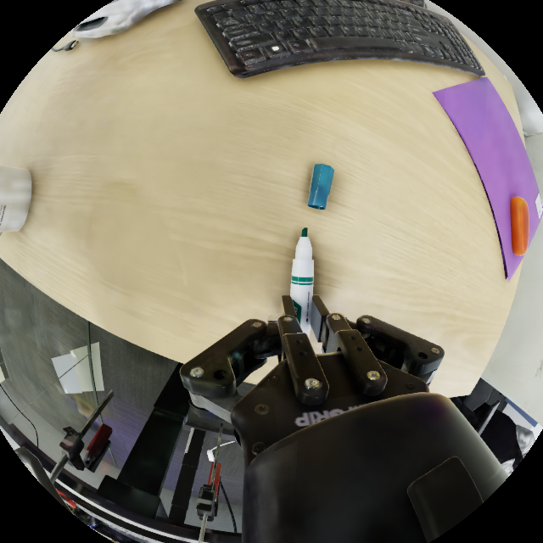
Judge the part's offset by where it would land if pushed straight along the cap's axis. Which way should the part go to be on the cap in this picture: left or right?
right
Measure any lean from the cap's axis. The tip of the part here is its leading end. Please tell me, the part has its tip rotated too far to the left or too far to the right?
Too far to the left.
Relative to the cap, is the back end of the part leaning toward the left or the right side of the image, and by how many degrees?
Toward the right side, 9.6 degrees
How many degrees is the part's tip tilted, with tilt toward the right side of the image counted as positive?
-9.6°
